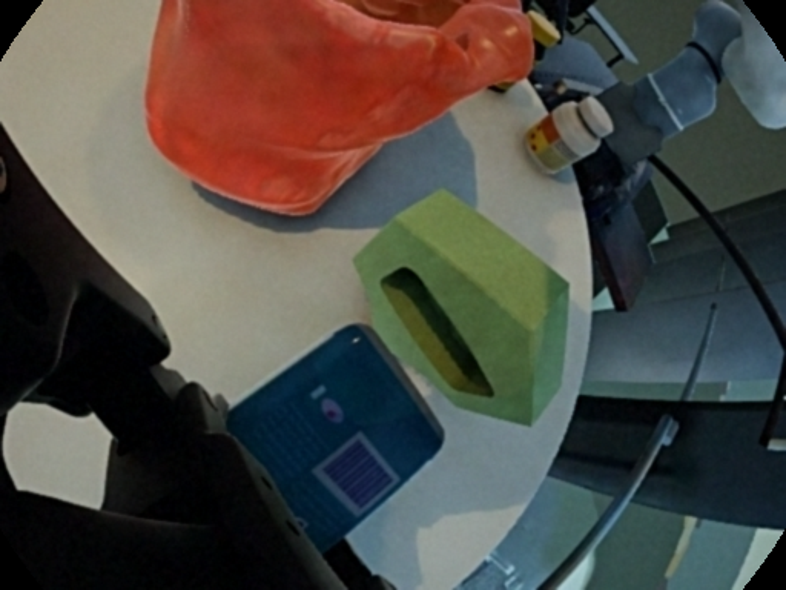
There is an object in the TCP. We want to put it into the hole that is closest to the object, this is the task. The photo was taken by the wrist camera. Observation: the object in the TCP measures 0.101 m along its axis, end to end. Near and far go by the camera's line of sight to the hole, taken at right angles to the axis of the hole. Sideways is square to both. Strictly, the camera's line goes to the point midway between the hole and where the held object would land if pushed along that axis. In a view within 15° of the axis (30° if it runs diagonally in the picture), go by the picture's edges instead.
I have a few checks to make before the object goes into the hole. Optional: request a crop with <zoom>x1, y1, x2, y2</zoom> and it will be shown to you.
<zoom>270, 180, 670, 580</zoom>
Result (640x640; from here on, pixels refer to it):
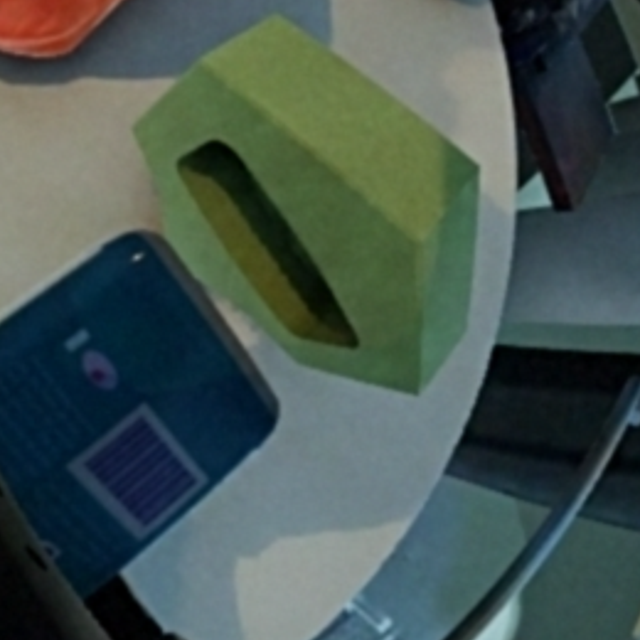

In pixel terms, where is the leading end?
(201, 322)

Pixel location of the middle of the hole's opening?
(263, 253)

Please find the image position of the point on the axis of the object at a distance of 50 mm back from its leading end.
(34, 457)

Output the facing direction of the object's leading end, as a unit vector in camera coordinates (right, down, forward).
[0.72, -0.52, 0.46]

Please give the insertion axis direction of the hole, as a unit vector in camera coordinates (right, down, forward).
[0.73, -0.56, 0.39]

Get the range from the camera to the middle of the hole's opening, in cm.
13.3 cm

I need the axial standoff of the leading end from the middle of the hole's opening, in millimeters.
25 mm

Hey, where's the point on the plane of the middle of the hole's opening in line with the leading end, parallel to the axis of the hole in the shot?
(273, 257)

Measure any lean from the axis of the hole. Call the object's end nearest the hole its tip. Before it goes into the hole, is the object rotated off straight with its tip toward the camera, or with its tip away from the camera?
It's rotated with its tip away from the camera.

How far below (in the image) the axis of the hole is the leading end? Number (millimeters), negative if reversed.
3
